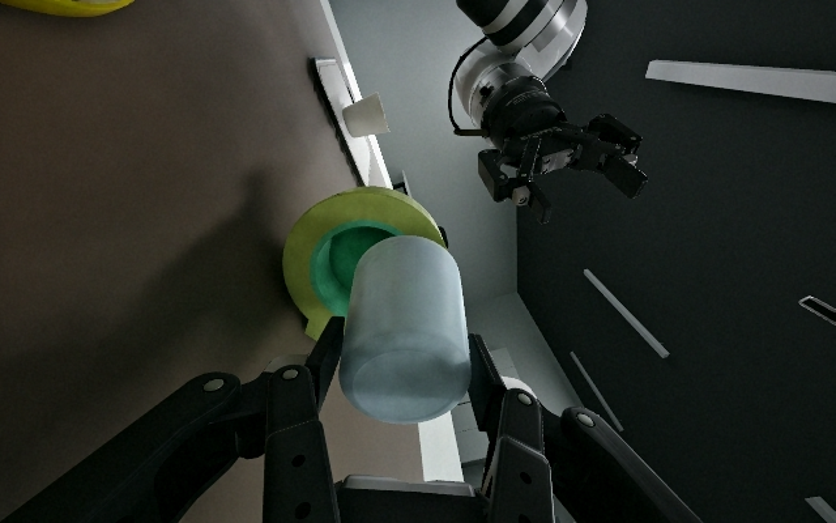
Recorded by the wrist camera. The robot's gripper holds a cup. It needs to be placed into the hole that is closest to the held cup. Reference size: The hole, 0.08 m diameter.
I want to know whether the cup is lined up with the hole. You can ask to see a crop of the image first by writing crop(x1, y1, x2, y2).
crop(270, 200, 550, 480)
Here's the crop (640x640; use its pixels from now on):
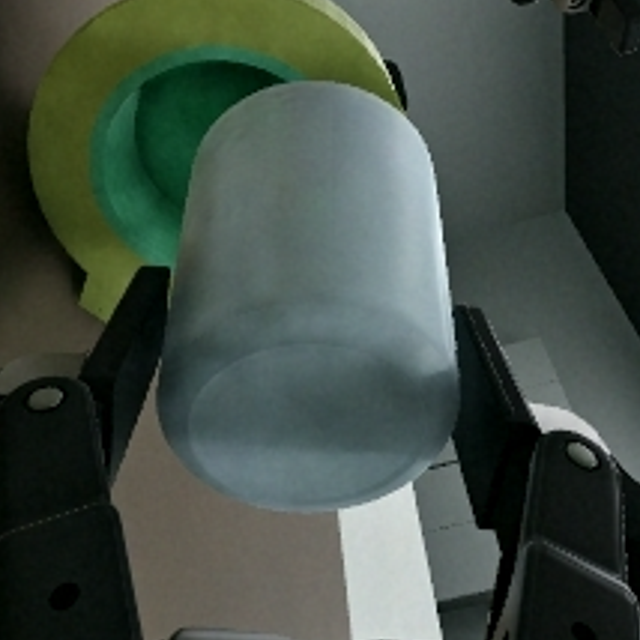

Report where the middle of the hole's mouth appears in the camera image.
(223, 176)

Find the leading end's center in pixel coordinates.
(313, 193)

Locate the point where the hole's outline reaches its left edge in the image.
(103, 154)

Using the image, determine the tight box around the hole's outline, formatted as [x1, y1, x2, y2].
[102, 60, 341, 276]

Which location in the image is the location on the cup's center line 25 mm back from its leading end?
(312, 241)

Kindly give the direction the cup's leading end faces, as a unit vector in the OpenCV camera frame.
[-0.03, -0.44, 0.90]

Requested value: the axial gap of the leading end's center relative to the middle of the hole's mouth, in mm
15.0

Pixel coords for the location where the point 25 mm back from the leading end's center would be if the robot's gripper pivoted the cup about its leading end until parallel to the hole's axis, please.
(312, 235)

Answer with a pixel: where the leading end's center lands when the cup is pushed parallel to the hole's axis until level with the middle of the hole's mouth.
(313, 173)

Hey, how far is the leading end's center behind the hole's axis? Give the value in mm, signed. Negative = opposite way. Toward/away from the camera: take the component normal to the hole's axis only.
-7.2

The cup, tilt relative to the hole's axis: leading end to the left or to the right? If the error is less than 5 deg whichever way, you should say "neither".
neither

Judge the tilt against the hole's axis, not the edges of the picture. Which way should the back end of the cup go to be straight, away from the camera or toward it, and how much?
Toward the camera, 5 degrees.

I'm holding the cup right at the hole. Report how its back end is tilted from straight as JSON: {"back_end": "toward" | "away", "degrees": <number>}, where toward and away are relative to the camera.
{"back_end": "away", "degrees": 5}
